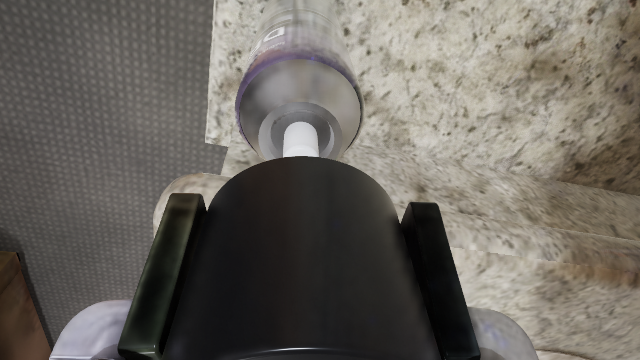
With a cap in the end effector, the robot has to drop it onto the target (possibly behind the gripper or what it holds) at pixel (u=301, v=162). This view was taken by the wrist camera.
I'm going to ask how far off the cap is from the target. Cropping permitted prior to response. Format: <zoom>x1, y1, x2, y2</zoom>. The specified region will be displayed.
<zoom>150, 60, 450, 360</zoom>
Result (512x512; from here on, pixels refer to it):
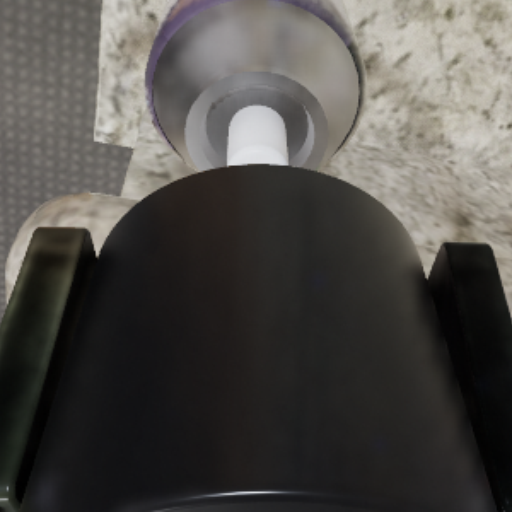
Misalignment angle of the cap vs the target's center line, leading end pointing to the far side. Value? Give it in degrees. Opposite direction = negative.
0.7
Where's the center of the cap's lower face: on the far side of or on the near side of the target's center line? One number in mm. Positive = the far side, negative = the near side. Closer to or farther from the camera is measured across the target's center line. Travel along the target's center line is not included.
3.8
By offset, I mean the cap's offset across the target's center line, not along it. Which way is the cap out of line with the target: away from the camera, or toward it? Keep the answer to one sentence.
It is out of line away from the camera.
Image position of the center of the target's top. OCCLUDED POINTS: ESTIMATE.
(257, 175)
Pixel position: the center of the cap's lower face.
(260, 299)
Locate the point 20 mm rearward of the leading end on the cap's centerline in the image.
(261, 407)
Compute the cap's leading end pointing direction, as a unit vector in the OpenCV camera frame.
[-0.04, -0.59, 0.81]
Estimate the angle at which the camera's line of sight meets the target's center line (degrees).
34.3
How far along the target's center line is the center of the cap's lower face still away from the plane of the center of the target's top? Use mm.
29.3 mm
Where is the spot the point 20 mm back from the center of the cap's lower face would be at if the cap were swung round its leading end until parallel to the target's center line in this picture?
(262, 408)
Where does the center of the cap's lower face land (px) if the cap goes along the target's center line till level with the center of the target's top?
(259, 191)
